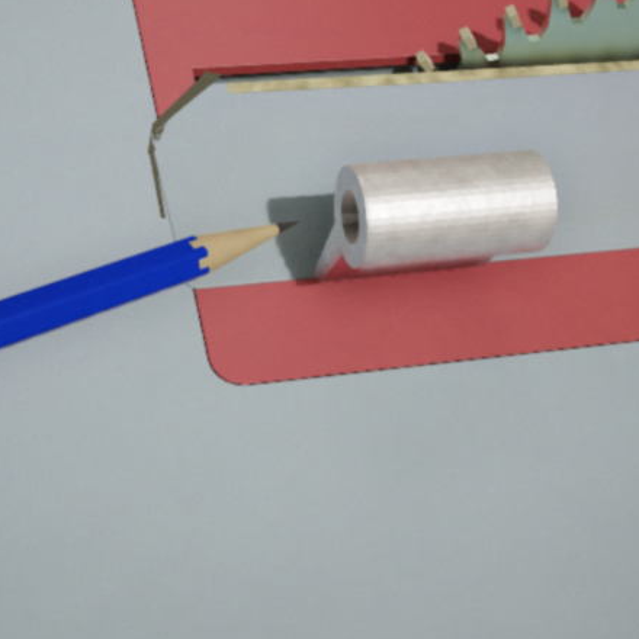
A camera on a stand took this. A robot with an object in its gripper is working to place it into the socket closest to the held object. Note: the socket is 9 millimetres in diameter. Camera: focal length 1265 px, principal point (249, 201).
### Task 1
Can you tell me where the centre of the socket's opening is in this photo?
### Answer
(350, 217)
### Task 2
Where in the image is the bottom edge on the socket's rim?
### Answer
(352, 245)
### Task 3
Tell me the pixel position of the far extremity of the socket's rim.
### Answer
(341, 217)
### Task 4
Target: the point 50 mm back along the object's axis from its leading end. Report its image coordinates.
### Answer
(15, 319)
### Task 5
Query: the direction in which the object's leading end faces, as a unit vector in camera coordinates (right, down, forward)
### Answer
[0.78, -0.25, 0.58]
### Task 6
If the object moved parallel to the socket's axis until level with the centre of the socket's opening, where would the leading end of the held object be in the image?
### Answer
(358, 216)
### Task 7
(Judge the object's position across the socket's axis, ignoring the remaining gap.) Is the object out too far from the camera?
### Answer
No
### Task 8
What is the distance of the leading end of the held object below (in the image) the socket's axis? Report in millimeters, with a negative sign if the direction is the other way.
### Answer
0.0
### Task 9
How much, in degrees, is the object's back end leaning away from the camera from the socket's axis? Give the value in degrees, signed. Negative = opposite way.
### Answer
-22
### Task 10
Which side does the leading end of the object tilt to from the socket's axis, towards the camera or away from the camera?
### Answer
away
